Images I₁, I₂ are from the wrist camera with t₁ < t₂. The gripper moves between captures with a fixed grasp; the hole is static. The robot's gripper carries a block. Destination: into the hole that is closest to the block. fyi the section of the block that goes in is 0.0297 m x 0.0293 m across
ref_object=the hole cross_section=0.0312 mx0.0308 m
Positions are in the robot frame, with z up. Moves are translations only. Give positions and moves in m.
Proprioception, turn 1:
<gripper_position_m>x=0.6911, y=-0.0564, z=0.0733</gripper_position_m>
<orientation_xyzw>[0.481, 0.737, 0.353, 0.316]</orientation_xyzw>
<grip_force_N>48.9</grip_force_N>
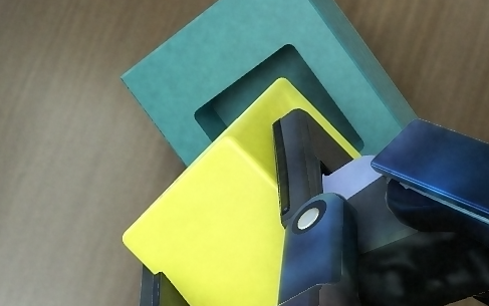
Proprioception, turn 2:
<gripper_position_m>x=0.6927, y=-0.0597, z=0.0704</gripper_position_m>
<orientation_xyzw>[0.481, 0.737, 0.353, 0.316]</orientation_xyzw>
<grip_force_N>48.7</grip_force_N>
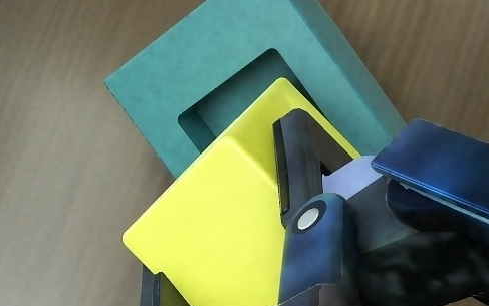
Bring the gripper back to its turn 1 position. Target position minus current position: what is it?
x=-0.0016, y=0.0033, z=0.0029
